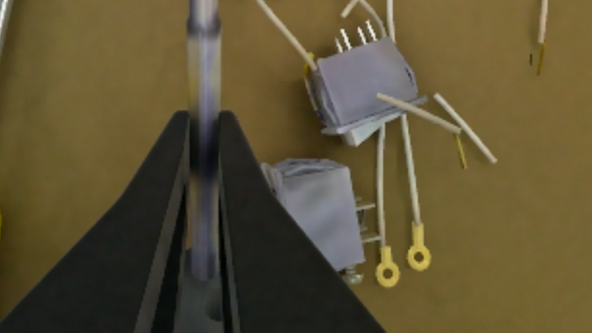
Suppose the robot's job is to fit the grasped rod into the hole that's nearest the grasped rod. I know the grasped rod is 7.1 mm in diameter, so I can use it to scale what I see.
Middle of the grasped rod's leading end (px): [205, 270]
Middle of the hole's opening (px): [220, 304]
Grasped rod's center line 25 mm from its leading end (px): [204, 191]
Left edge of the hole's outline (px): [203, 304]
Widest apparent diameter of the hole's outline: 35 px
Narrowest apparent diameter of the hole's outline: 33 px
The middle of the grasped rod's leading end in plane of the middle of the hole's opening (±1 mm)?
Yes
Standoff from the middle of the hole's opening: 0.4 mm
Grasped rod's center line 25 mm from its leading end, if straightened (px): [206, 192]
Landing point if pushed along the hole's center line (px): [205, 271]
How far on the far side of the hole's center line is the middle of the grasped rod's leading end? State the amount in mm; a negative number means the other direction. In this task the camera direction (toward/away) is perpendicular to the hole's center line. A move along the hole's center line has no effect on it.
+8.5
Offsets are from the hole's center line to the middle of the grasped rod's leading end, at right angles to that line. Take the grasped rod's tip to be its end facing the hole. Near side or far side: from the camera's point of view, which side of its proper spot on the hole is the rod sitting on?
Far side
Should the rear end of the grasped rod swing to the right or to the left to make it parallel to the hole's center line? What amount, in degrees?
1° right
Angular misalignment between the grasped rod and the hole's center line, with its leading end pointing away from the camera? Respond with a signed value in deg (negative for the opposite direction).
0
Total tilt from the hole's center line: 1°
